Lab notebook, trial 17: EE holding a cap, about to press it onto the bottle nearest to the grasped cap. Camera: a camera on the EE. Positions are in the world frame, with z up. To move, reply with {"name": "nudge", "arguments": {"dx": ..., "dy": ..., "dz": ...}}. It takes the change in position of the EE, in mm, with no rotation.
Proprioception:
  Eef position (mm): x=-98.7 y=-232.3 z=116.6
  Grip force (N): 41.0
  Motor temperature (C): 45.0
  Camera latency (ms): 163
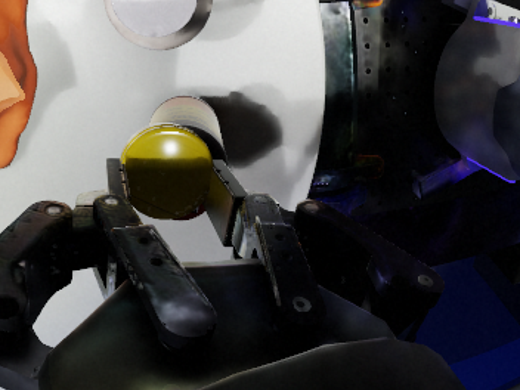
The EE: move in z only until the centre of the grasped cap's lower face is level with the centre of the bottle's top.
{"name": "nudge", "arguments": {"dx": 0.0, "dy": 0.0, "dz": -7.5}}
